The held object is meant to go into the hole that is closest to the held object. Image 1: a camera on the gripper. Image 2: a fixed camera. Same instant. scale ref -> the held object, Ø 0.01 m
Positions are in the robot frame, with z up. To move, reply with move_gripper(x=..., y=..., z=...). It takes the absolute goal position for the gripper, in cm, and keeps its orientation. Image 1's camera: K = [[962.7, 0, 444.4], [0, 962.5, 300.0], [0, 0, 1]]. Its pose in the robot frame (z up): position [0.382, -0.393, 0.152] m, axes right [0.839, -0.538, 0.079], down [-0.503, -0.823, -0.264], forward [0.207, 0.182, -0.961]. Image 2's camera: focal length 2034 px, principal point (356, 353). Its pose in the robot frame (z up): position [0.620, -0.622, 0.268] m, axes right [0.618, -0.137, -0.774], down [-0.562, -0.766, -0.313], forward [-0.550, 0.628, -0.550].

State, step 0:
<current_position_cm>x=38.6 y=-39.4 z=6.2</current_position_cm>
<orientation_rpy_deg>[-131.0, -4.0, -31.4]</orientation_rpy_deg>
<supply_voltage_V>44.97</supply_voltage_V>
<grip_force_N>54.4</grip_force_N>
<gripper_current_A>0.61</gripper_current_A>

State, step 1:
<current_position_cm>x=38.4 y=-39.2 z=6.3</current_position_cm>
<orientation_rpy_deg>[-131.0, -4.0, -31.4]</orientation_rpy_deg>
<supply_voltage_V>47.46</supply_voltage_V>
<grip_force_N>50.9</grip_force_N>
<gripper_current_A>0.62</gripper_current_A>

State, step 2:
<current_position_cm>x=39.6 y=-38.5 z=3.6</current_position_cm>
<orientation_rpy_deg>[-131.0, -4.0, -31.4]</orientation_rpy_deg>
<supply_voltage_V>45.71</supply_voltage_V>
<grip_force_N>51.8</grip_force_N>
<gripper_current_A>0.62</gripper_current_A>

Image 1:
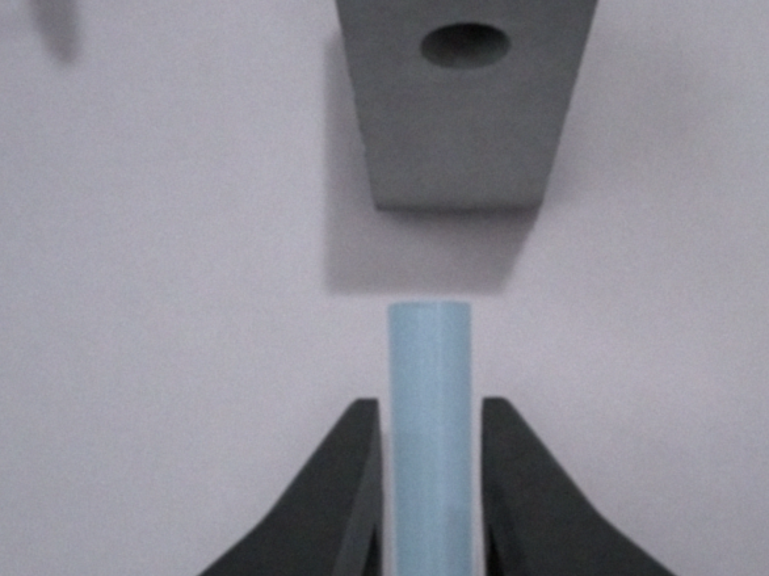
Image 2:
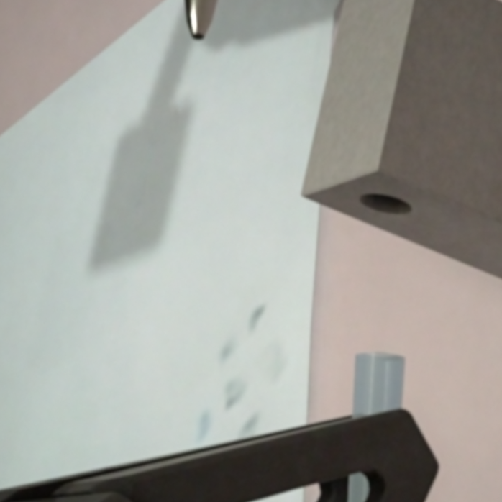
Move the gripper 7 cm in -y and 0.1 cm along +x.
move_gripper(x=39.7, y=-45.5, z=3.6)
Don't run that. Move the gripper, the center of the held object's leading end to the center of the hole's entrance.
move_gripper(x=41.4, y=-36.4, z=4.5)
